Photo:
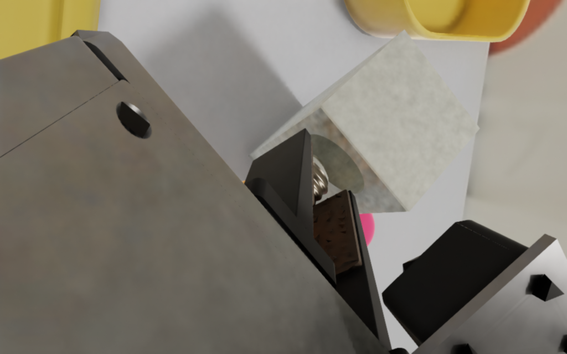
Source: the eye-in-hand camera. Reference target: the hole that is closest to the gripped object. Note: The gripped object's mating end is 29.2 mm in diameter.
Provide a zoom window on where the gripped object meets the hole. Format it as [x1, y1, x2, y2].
[260, 80, 420, 240]
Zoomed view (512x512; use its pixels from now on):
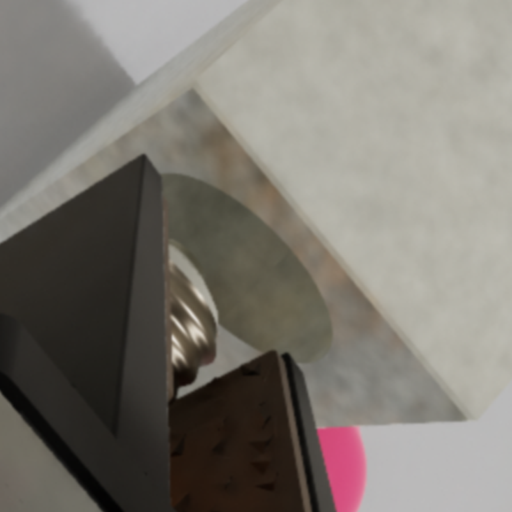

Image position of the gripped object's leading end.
(188, 255)

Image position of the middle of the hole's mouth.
(231, 271)

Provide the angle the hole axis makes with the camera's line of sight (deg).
65

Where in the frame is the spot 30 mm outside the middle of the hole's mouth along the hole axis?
(81, 421)

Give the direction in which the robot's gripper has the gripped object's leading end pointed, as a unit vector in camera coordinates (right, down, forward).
[0.70, -0.68, 0.23]

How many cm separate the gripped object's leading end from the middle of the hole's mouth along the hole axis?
0.3 cm

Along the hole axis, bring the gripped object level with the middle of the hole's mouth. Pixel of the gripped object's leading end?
(203, 241)

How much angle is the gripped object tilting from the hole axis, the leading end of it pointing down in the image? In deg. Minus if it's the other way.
0

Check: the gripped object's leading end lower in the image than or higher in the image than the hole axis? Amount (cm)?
0.6 cm higher

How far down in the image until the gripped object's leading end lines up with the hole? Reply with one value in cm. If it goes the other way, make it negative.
0.6

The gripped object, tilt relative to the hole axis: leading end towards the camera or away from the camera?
towards

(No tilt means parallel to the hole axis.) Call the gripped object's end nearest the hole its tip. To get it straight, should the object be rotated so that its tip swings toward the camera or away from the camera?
Away from the camera

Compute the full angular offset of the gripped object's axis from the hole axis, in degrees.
5
